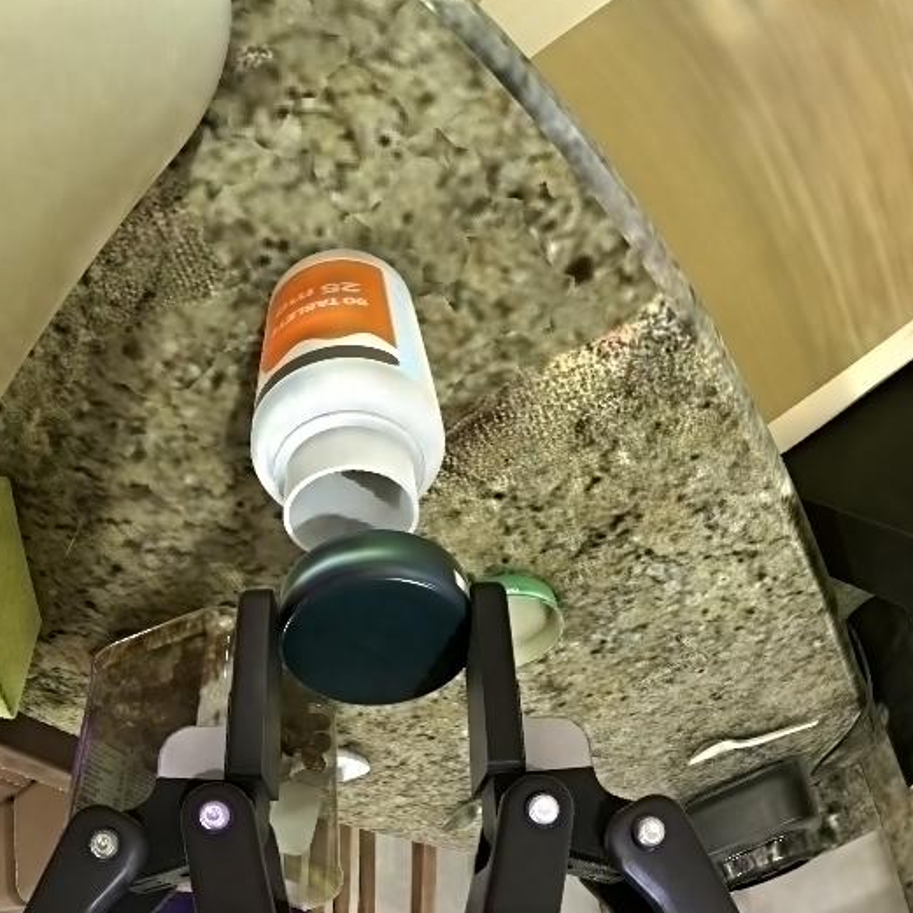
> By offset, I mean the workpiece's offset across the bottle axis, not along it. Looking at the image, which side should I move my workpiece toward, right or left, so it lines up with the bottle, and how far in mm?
Left, 4.0 mm

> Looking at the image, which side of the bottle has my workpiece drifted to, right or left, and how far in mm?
Right, 4.0 mm

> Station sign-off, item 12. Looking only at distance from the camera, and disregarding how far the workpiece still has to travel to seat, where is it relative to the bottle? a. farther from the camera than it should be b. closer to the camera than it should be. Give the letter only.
a

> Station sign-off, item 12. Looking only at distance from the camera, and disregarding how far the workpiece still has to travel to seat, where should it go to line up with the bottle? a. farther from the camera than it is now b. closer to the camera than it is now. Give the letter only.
b

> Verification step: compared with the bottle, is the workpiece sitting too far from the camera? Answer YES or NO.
YES

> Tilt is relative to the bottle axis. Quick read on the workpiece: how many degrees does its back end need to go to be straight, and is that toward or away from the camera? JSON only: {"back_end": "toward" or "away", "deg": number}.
{"back_end": "away", "deg": 8.0}

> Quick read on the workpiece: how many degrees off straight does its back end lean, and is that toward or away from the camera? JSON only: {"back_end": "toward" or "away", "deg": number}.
{"back_end": "toward", "deg": 8.0}
